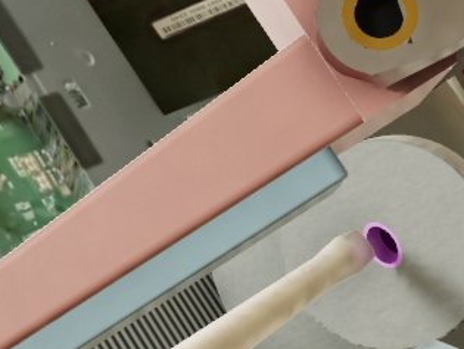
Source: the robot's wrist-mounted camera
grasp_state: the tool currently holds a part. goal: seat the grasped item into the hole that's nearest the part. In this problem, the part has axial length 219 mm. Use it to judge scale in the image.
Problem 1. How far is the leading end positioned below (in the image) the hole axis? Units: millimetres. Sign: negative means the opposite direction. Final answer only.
-0.9

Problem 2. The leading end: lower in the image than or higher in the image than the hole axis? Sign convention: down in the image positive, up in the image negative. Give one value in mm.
-0.9

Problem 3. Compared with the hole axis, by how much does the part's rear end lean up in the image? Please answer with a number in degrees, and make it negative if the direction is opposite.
-3

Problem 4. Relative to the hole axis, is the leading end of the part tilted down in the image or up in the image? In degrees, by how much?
Up, 3°

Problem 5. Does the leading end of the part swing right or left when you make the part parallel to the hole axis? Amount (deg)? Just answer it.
Left, 3°
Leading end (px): (364, 242)
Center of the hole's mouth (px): (382, 245)
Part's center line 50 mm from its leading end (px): (298, 292)
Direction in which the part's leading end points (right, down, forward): [0.40, -0.06, 0.91]
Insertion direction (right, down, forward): [0.36, -0.01, 0.93]

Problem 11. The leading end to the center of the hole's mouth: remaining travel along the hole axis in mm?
Unclear when looking along the axis: about 0 to 10 mm. A side view would settle it.
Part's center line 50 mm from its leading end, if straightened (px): (310, 280)
